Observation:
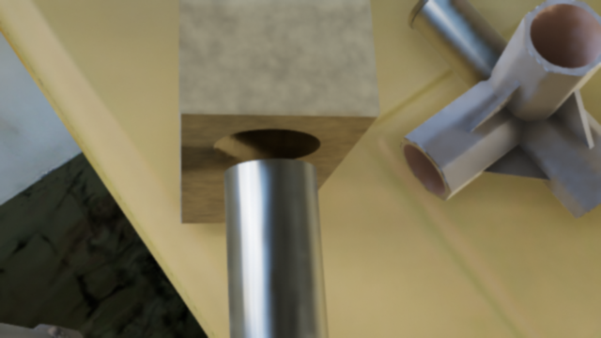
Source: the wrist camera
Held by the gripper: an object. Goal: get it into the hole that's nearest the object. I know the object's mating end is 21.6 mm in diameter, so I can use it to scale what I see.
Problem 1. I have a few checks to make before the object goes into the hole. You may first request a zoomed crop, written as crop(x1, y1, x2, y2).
crop(80, 8, 410, 338)
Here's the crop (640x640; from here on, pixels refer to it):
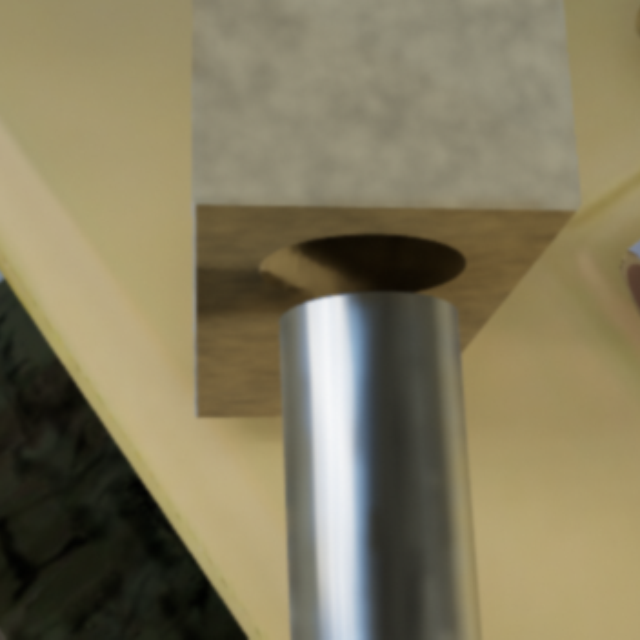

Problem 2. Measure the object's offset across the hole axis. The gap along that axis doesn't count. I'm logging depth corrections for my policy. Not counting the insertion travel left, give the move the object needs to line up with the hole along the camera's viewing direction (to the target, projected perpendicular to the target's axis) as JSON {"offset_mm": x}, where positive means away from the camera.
{"offset_mm": -3.7}
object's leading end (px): [368, 315]
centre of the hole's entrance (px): [363, 269]
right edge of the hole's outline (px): [465, 265]
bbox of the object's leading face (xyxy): [279, 289, 457, 338]
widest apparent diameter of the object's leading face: 178 px
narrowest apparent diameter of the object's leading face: 48 px
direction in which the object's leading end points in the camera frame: [-0.07, -0.96, 0.27]
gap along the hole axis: 4.8 mm
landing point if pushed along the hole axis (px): [367, 278]
